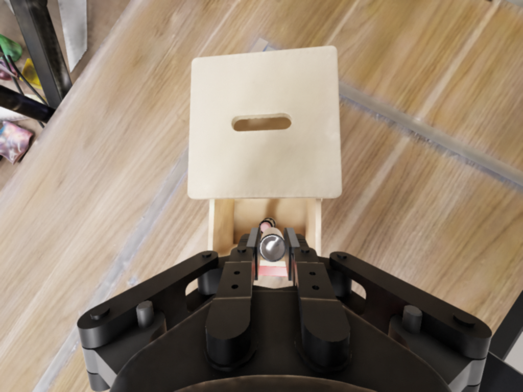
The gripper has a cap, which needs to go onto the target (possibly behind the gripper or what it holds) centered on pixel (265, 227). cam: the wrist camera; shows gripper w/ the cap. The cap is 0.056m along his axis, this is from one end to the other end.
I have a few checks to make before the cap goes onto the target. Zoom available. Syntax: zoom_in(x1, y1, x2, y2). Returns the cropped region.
zoom_in(220, 180, 320, 280)
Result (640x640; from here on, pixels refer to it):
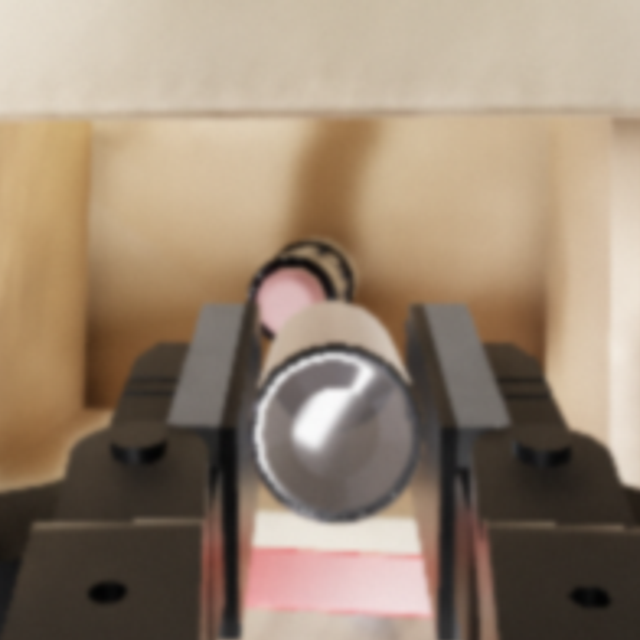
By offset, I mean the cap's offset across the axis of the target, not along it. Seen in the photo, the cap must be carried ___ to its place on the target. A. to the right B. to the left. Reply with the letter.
B
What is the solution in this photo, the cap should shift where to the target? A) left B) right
A
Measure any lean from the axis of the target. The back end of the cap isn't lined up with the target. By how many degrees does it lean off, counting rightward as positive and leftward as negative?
+4°
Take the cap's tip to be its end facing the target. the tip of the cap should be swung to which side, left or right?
right
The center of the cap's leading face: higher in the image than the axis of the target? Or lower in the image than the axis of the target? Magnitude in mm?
lower, 6.7 mm
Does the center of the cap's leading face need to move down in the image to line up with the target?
no
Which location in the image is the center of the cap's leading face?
(332, 366)
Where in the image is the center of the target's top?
(288, 304)
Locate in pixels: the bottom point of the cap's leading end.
(332, 431)
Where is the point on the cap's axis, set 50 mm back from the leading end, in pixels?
(335, 424)
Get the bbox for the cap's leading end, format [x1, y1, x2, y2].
[268, 301, 396, 431]
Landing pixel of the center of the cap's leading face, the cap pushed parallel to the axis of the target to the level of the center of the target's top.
(343, 344)
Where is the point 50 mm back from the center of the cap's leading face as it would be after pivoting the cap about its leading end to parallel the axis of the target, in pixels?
(303, 420)
